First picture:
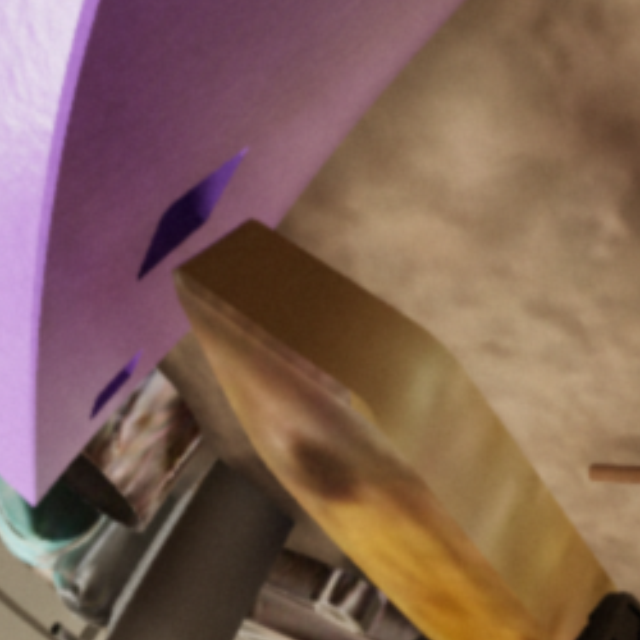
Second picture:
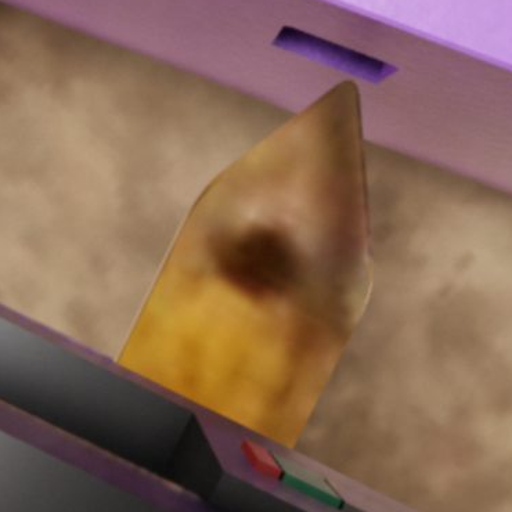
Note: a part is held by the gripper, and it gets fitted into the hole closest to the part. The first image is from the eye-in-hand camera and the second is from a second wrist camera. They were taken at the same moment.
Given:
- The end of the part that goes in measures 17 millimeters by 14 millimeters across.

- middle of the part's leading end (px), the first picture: (209, 244)
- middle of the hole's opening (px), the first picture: (188, 216)
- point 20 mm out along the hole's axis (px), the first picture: (297, 320)
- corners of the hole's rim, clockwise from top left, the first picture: (164, 210), (249, 145), (206, 221), (134, 285)
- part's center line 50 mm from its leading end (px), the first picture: (451, 539)
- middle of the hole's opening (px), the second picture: (332, 55)
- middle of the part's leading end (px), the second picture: (342, 91)
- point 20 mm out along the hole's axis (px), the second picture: (287, 174)
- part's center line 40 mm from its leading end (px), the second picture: (232, 326)
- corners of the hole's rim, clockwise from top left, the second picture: (284, 24), (401, 68), (376, 83), (271, 44)
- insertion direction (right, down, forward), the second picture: [0.36, -0.93, 0.02]
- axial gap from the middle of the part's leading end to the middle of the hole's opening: 5.3 mm
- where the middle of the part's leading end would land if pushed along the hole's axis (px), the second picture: (354, 59)
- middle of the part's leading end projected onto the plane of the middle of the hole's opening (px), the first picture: (179, 216)
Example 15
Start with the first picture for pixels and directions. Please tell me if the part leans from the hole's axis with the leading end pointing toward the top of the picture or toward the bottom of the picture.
up
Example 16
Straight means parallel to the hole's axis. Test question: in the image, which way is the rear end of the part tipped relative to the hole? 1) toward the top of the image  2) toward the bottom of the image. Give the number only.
2
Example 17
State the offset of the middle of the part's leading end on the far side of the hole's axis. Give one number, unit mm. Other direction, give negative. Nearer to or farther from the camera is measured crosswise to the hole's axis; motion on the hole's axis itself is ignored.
-4.0
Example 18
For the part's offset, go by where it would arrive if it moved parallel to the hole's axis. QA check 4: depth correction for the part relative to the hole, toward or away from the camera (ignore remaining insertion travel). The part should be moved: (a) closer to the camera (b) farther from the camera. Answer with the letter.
b
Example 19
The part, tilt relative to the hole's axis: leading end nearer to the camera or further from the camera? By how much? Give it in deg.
0 deg
